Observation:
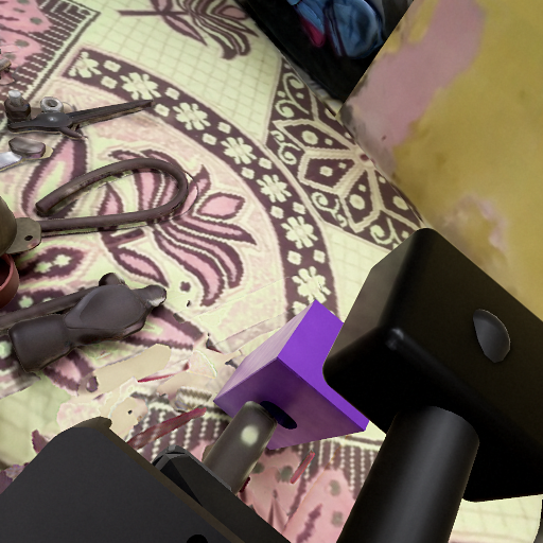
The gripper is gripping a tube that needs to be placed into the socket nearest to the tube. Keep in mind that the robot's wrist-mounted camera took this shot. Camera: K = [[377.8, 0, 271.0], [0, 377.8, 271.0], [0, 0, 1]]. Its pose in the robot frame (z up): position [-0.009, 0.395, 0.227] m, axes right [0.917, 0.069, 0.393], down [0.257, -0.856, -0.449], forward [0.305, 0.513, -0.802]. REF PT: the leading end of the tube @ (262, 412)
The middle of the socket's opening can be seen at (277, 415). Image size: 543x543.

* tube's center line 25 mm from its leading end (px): (231, 459)
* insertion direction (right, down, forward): [0.52, -0.61, 0.60]
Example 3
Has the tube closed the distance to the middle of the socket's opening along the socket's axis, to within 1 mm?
no
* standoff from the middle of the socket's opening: 3.2 mm
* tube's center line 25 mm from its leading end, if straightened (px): (232, 459)
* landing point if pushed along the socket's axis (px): (265, 406)
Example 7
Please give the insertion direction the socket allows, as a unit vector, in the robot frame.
[0.50, 0.87, 0.00]
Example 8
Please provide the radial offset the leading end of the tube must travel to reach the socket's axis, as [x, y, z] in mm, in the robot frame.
[5.9, -3.4, 1.8]
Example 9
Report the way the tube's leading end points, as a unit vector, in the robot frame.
[0.50, 0.87, 0.02]
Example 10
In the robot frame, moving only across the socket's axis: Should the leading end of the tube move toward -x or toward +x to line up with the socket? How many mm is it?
+x, 5.9 mm
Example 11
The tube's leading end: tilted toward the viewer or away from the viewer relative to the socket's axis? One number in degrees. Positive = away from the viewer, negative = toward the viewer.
-1
